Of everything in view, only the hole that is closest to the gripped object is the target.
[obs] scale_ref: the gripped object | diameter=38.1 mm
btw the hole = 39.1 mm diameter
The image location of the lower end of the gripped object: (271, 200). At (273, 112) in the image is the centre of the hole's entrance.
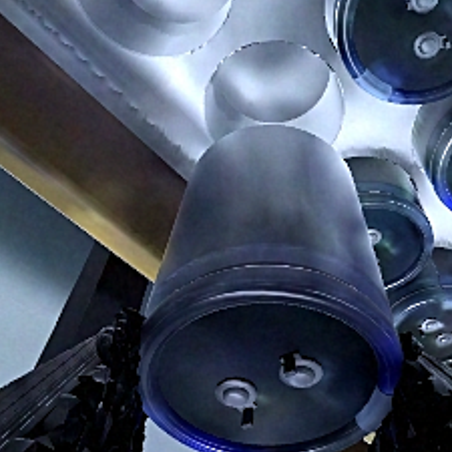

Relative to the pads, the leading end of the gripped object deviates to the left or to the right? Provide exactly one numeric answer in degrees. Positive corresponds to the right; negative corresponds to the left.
0

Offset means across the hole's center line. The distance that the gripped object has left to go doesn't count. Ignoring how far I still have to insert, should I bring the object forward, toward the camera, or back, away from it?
I should bring it forward.

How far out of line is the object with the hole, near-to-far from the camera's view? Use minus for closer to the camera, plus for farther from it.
+7 mm

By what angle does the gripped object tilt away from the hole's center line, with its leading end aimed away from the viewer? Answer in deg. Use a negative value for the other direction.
4

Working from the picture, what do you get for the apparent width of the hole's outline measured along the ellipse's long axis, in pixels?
140

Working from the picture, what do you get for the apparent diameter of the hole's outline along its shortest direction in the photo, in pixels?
129

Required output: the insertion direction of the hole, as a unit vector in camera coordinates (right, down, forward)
[-0.01, -0.56, 0.83]

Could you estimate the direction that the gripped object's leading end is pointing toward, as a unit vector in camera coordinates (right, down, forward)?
[0.00, -0.51, 0.86]

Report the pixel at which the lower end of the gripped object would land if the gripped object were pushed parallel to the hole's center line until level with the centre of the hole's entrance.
(271, 133)

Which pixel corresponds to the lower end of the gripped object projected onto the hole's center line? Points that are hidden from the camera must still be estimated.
(274, 175)
